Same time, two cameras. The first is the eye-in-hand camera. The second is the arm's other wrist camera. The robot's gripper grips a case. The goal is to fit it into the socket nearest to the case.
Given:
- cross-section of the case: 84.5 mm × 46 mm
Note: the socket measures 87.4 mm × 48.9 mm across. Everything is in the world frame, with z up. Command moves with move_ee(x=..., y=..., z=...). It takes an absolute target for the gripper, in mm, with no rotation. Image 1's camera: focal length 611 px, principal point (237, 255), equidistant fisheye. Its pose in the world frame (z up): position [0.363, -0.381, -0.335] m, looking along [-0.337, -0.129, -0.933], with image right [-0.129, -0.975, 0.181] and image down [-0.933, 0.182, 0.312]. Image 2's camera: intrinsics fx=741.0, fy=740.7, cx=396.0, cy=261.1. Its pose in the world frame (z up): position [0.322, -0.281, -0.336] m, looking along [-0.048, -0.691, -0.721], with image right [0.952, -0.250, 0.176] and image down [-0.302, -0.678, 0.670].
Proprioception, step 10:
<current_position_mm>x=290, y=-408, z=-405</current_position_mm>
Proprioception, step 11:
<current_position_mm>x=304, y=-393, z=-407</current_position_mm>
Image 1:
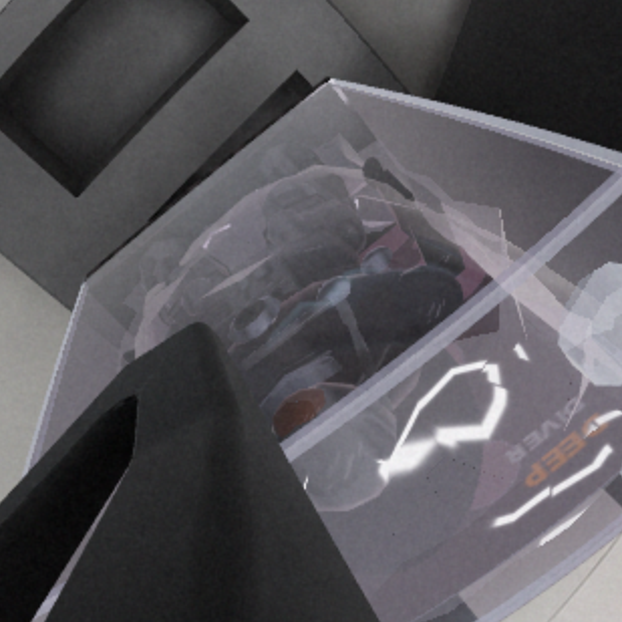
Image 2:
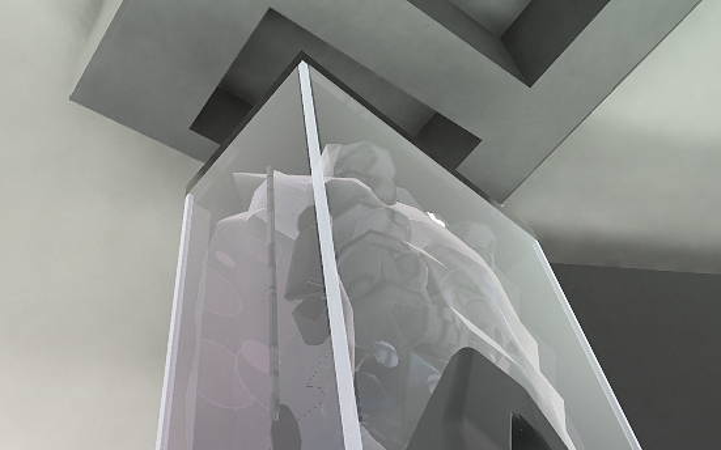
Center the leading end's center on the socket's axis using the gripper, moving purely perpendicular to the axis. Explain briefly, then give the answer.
Now at x=304, y=-393, z=-407
Move by x=-5, y=-13, z=0
x: 304 - 5 = 299
y: -393 - 13 = -406
z: -407 + 0 = -407
Final answer: move_ee(x=299, y=-406, z=-407)
